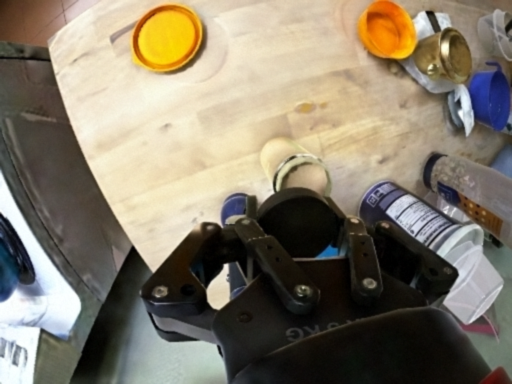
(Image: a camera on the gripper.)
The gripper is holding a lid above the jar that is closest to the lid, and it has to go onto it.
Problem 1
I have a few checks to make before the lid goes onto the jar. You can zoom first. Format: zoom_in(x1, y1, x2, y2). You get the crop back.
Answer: zoom_in(210, 110, 360, 260)
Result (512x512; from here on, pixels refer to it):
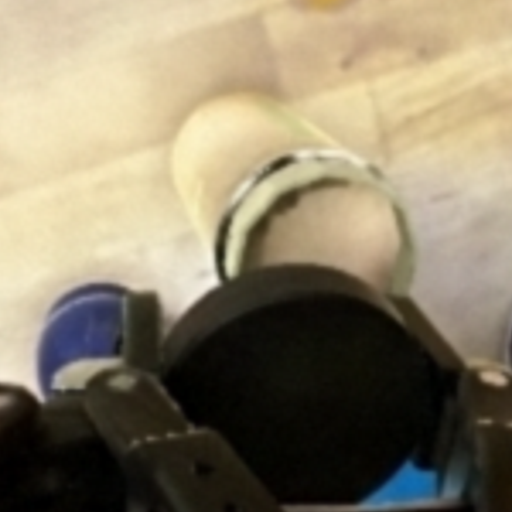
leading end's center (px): (285, 384)
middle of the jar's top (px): (328, 265)
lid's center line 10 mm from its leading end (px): (294, 413)
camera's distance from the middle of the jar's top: 17.6 cm
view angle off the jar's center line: 28°
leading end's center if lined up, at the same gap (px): (376, 328)
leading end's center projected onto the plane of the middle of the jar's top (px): (251, 312)
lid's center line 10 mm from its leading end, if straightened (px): (298, 412)
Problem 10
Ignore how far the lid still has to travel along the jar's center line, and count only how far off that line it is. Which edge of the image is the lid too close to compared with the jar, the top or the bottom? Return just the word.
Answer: bottom
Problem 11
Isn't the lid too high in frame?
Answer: No
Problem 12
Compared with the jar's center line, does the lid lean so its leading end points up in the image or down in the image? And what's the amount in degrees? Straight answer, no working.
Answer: up, 1°
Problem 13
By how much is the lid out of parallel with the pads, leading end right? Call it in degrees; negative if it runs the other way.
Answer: 1
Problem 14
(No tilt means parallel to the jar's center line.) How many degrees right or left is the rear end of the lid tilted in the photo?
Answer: 4° left.
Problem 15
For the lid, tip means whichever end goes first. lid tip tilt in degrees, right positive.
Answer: 4
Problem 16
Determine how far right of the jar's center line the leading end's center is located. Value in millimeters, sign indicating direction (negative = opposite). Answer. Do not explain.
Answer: -17
